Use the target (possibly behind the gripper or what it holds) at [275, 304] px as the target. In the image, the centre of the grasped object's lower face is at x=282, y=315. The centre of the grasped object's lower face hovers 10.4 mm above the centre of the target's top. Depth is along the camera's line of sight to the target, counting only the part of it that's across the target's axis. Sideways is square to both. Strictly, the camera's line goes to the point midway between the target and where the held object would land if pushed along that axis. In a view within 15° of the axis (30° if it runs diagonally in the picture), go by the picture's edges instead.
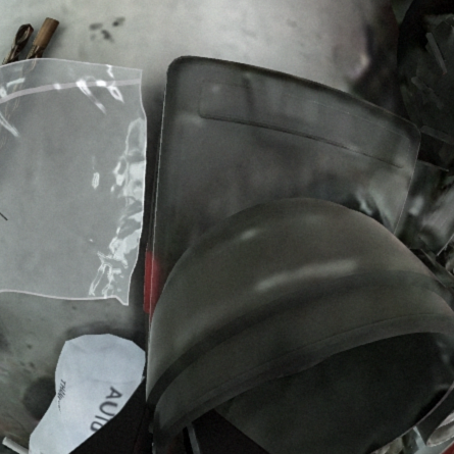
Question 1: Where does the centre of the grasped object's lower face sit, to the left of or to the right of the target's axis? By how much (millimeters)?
1 mm right

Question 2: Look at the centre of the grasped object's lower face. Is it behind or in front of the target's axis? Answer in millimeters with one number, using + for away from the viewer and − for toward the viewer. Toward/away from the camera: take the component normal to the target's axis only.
-1

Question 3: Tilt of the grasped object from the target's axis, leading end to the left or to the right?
Right

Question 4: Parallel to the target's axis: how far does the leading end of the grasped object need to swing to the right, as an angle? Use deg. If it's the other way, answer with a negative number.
-3

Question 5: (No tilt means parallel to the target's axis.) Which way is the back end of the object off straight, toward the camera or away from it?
Away from the camera, by 4°.

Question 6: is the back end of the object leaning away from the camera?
yes
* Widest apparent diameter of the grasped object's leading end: 237 px
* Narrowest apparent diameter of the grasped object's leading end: 174 px
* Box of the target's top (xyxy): [151, 59, 423, 414]
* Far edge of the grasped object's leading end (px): x=308, y=372
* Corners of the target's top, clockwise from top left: x=178, y=59, x=423, y=133, x=302, y=412, x=151, y=414
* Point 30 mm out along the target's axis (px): x=294, y=345
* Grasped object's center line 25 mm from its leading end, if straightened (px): x=299, y=352
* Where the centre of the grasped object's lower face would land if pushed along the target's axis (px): x=276, y=302
